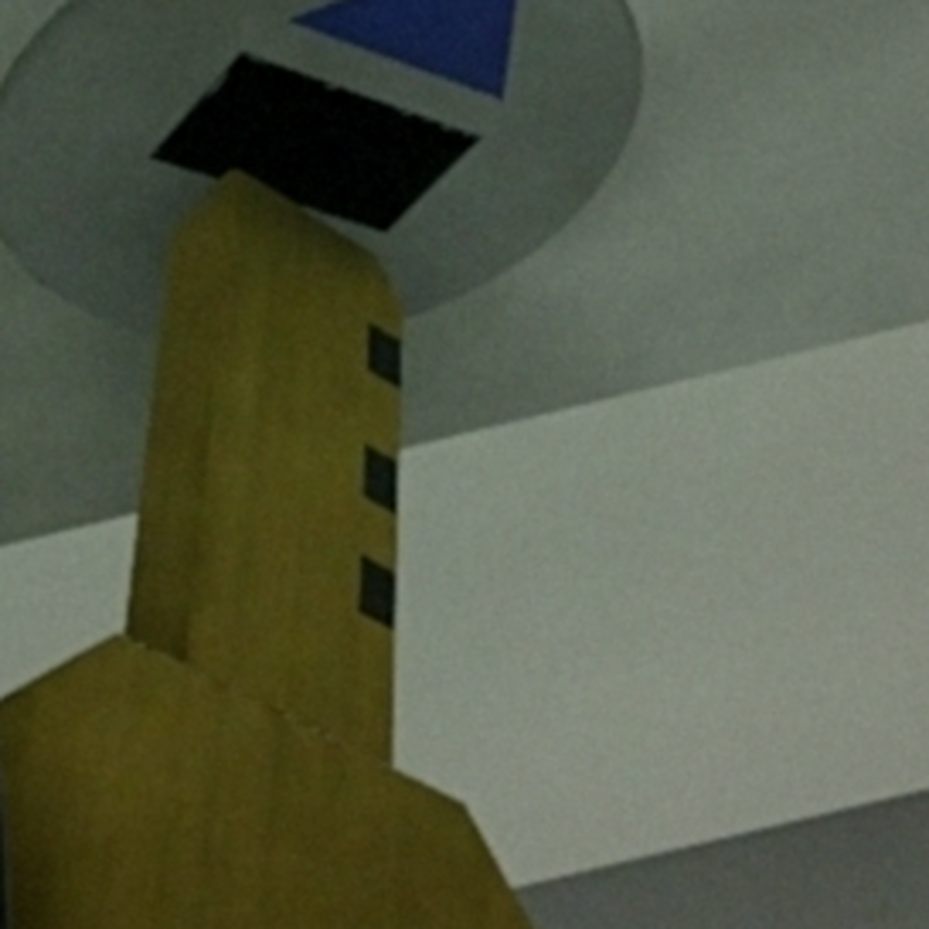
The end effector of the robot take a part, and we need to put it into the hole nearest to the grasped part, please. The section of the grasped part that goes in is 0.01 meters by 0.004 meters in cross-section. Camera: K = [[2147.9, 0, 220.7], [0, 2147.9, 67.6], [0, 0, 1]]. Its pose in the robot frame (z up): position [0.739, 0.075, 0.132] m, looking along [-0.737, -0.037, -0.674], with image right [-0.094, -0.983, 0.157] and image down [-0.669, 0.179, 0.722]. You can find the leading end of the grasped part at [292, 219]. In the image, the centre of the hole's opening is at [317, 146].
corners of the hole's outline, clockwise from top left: [245, 65], [462, 141], [382, 221], [168, 152]
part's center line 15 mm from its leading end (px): [271, 520]
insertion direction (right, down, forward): [-0.16, -0.72, 0.67]
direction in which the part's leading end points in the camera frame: [0.08, -0.71, 0.70]
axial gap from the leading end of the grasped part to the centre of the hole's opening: 4 mm
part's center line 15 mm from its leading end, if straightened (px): [362, 521]
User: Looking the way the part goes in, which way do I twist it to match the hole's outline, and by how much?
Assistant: Counterclockwise, 6.4°
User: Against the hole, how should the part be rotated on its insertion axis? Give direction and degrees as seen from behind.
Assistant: Anticlockwise 6.4°
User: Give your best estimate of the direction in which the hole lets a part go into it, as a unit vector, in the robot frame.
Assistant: [0.00, 0.00, -1.00]
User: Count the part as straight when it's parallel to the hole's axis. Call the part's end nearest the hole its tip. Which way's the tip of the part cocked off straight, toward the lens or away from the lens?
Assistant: Away
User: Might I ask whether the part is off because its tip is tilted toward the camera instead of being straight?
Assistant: No
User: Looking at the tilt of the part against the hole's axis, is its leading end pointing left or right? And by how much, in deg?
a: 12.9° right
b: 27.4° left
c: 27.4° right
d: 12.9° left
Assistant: a
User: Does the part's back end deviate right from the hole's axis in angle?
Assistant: no
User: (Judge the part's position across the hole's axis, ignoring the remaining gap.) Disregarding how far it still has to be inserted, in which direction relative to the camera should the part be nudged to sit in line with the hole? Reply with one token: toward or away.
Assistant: away
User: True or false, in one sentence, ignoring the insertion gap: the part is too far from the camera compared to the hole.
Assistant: False, it is not too far from the camera.
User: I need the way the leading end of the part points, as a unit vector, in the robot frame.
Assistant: [-0.05, -0.23, -0.97]
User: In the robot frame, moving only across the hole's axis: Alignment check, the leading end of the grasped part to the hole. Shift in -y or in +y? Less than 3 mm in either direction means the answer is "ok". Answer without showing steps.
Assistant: ok
